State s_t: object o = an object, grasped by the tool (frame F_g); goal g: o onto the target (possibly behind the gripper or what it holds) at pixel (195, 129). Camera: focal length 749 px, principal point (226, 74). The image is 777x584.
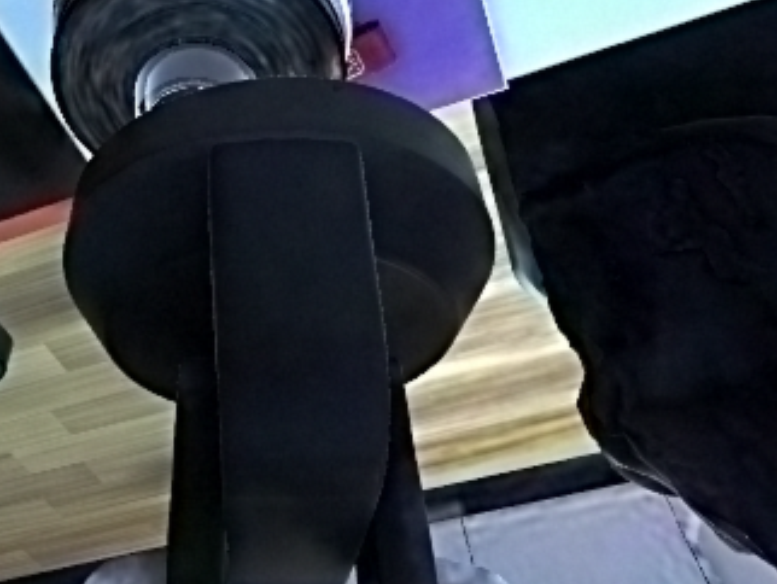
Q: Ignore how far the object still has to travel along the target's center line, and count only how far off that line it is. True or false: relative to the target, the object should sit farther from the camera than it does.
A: True

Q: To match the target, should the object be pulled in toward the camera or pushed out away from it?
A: Pushed out

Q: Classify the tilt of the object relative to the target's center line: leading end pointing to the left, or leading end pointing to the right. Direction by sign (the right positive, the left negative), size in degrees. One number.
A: -1

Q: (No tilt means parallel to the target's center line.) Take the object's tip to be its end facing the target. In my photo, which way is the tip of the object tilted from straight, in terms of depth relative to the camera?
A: Toward the camera

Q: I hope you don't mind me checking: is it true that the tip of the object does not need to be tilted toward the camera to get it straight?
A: Yes

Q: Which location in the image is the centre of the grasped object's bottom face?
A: (273, 221)

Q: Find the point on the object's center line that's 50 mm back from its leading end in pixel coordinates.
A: (293, 509)

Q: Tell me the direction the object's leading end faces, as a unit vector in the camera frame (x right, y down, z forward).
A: [-0.01, -0.67, 0.74]

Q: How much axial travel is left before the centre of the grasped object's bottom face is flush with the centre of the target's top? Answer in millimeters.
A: 33.9 mm

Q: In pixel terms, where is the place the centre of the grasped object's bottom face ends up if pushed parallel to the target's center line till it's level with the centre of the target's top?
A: (268, 117)
